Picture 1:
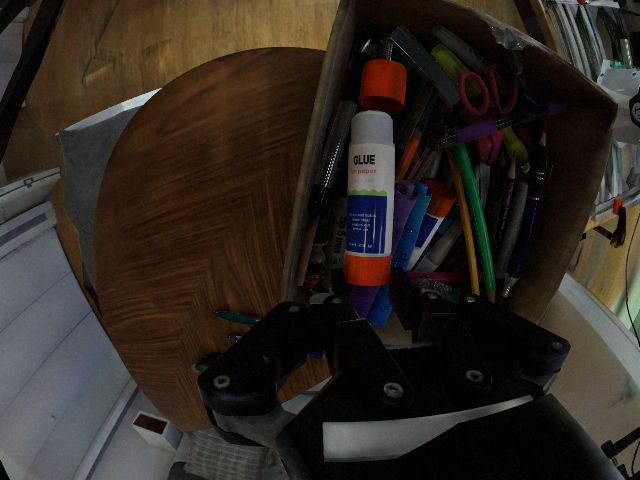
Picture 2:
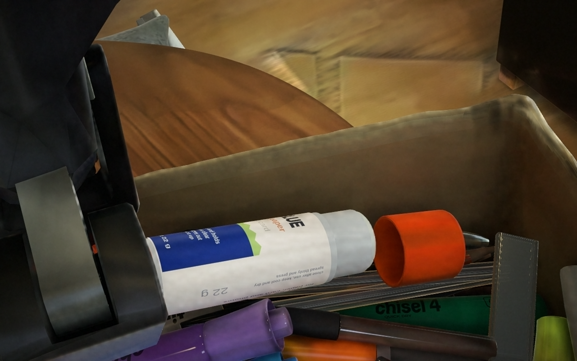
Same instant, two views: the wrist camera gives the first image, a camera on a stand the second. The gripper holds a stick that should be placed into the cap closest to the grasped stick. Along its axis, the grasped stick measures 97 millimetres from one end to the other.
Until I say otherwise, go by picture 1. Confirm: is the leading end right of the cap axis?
no
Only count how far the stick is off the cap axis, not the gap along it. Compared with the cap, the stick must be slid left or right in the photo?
Right
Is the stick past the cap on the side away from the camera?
No
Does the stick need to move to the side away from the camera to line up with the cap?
Yes
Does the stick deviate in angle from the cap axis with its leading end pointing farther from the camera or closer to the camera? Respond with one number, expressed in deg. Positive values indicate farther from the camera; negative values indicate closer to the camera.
2
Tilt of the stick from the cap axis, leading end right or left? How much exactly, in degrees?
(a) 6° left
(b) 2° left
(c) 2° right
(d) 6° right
a
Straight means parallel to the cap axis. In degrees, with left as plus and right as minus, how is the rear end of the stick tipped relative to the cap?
-6°
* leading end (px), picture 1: (372, 116)
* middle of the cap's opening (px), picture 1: (381, 104)
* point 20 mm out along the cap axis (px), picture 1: (378, 135)
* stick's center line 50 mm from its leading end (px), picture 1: (372, 200)
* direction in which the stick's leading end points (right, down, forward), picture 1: [0.02, -1.00, -0.08]
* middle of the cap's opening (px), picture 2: (387, 251)
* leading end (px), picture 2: (361, 239)
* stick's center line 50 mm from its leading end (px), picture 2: (237, 260)
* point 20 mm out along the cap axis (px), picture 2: (338, 257)
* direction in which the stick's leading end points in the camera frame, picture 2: [0.90, -0.10, 0.43]
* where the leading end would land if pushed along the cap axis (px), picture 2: (384, 237)
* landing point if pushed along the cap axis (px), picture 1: (373, 101)
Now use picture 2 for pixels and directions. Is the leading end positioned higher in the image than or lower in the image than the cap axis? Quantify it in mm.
higher, 5 mm
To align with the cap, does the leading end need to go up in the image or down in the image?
down
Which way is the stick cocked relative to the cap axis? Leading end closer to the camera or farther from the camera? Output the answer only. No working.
farther
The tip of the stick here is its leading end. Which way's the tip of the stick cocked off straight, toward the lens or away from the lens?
Away
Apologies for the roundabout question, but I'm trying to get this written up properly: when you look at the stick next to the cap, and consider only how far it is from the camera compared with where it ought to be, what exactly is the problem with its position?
It's too far from the camera
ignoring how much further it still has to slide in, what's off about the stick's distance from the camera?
it's too far
